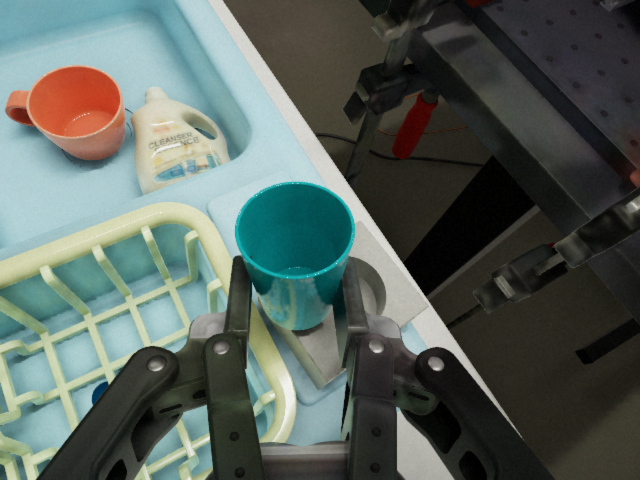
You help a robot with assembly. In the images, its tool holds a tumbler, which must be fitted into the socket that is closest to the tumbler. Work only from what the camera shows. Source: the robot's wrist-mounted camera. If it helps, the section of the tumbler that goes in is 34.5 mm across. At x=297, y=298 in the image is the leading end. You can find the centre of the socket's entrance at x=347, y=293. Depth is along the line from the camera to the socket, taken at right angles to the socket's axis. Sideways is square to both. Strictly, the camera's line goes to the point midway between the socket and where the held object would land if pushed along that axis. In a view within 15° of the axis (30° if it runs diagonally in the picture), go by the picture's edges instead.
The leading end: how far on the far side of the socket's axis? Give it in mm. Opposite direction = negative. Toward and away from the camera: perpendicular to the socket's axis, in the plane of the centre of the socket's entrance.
-13.7
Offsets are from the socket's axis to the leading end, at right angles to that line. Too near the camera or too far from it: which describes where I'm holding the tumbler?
Too near the camera.
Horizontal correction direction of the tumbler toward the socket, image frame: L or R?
R
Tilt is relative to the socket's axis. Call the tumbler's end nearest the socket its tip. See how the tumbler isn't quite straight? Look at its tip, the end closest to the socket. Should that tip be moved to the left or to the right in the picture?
Left
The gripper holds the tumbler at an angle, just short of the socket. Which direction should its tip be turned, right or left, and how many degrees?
Left, 10 degrees
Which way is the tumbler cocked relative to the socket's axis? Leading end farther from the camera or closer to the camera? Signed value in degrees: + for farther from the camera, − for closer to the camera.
-7
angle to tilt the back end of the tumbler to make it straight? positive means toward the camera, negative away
+7°
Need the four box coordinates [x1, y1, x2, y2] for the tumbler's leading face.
[262, 267, 333, 331]
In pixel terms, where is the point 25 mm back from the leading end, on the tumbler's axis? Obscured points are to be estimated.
x=296, y=268
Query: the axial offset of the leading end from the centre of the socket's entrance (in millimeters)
5.1
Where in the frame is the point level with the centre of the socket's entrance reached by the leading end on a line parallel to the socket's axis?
x=296, y=301
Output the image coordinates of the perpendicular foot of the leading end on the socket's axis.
x=349, y=289
